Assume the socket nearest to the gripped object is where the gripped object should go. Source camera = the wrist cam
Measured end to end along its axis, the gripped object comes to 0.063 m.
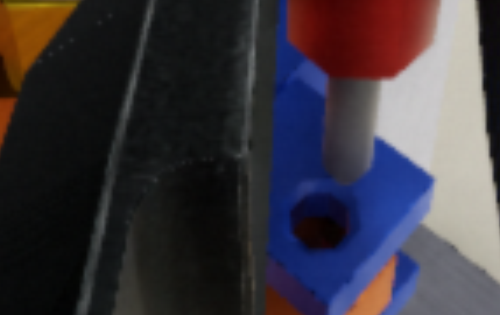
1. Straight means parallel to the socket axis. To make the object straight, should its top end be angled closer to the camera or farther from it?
It should be angled farther from the camera.

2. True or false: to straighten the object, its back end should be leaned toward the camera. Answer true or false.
false

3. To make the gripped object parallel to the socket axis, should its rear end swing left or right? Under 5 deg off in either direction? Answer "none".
none

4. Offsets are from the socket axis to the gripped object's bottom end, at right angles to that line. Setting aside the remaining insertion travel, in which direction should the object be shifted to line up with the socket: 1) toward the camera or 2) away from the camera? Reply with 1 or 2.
1

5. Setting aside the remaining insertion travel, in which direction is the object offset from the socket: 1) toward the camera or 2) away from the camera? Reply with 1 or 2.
2

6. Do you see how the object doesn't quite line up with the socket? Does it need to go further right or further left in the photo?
It needs to go further left.

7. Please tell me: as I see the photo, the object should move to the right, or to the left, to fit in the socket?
To the left

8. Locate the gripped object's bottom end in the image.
[344, 177]

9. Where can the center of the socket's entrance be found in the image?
[320, 215]

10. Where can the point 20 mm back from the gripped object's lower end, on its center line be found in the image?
[352, 90]

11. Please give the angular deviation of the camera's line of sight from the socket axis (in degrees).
29

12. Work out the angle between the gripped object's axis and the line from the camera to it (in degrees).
28

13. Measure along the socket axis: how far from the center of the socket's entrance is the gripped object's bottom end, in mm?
1 mm

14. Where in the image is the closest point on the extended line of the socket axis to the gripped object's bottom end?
[320, 210]

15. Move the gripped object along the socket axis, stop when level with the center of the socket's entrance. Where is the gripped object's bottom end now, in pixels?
[344, 182]

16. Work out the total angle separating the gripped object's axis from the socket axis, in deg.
3
